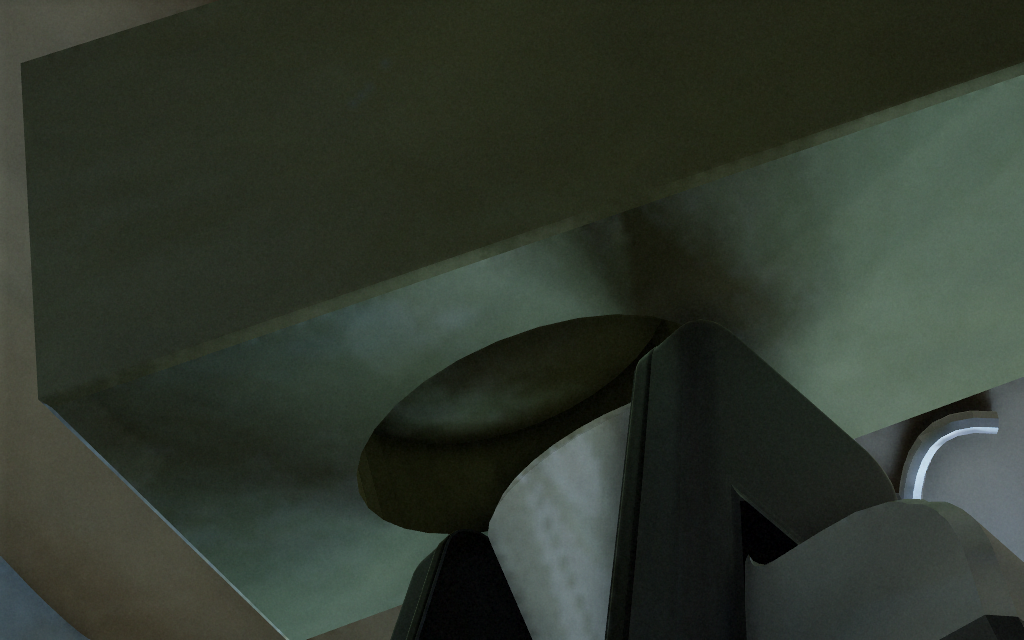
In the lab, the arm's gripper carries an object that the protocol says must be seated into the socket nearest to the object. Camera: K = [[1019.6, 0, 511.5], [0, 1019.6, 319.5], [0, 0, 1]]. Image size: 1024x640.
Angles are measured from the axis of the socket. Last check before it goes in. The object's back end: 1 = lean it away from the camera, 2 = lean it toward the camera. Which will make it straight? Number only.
2
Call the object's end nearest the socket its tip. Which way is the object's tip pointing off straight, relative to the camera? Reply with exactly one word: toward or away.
toward
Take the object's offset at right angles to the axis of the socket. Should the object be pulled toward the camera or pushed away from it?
pulled
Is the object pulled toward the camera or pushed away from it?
pushed
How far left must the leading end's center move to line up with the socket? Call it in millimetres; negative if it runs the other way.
5.3
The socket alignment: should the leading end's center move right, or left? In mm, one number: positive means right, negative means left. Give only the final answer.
-5.3
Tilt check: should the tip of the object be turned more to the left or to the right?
right
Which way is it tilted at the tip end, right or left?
left
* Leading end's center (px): (621, 469)
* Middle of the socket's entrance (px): (541, 436)
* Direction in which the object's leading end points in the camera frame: [-0.39, -0.76, 0.52]
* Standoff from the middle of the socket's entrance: 3.2 mm
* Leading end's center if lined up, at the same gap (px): (554, 468)
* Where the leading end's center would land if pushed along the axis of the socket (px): (607, 438)
